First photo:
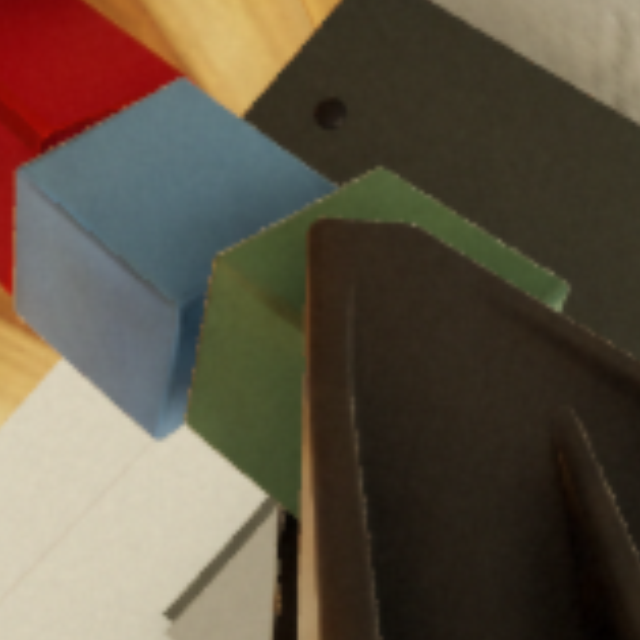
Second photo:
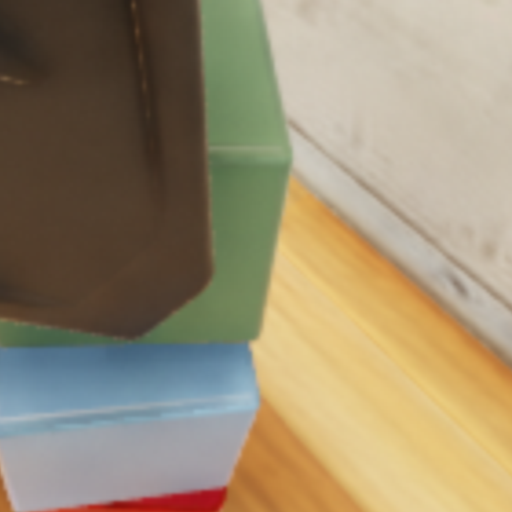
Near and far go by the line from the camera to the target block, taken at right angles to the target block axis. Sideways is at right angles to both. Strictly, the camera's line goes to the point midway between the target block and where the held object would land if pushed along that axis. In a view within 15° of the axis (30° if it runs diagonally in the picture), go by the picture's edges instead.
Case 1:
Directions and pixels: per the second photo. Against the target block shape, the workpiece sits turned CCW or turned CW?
CW

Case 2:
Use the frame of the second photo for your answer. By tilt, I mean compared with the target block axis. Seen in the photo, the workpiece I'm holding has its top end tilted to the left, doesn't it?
Yes

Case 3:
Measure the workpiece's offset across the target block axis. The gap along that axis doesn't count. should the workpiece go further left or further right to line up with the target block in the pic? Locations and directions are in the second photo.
further left

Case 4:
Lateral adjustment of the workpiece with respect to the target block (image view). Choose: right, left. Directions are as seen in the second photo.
Left

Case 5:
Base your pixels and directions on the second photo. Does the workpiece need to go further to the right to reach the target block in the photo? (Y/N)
N

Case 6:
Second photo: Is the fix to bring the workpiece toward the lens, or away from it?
Toward the lens, 6.3 mm.

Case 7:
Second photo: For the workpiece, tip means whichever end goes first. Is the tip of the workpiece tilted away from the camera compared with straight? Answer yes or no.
no
